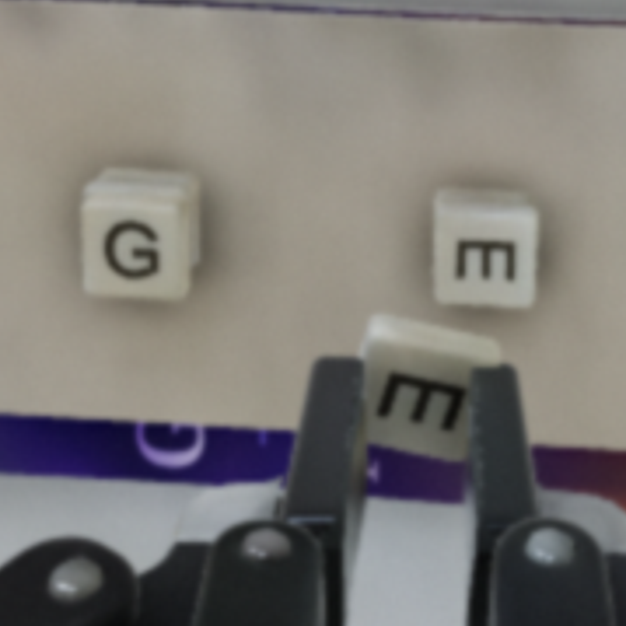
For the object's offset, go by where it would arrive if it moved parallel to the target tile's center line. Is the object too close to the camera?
Yes.

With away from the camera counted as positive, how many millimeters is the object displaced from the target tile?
-5.6 mm

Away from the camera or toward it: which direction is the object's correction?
Away from the camera.

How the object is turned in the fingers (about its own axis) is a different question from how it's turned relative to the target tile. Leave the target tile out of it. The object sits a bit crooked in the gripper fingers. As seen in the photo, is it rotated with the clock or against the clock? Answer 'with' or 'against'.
with

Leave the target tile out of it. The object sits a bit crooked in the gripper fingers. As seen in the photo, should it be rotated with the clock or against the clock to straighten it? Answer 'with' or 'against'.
against

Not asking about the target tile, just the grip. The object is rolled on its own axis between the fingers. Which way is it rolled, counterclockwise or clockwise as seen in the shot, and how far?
Clockwise, 13°

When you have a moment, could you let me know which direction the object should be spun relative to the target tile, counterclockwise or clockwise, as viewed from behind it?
Counterclockwise

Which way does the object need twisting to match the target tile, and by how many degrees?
Counterclockwise, 15°

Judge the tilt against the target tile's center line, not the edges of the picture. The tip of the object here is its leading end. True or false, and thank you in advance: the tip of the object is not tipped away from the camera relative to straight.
True

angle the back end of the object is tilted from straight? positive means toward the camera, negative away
-9°

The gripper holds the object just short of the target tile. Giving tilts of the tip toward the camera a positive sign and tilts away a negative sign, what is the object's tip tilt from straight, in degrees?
+9°

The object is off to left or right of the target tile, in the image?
Left
